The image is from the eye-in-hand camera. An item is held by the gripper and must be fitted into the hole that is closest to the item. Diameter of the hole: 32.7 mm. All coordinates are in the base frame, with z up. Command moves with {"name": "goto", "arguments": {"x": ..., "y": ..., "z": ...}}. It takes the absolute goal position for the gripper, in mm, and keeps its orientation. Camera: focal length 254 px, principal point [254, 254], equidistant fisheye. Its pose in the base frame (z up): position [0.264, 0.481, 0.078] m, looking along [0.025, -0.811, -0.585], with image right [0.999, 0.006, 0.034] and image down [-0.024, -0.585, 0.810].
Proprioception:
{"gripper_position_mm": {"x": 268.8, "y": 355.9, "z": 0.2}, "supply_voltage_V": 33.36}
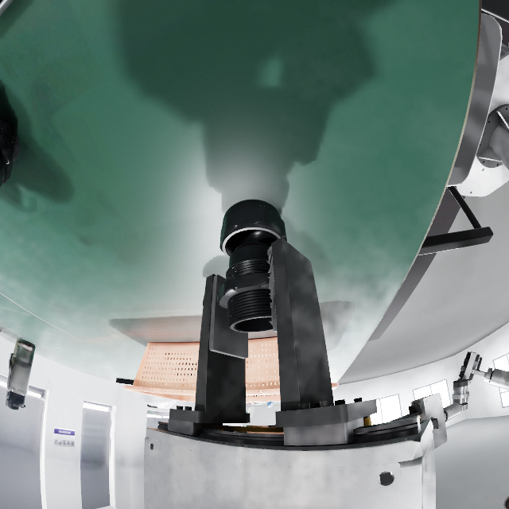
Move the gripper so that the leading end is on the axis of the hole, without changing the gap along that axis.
{"name": "goto", "arguments": {"x": 269.7, "y": 355.8, "z": 0.2}}
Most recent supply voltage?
33.36 V
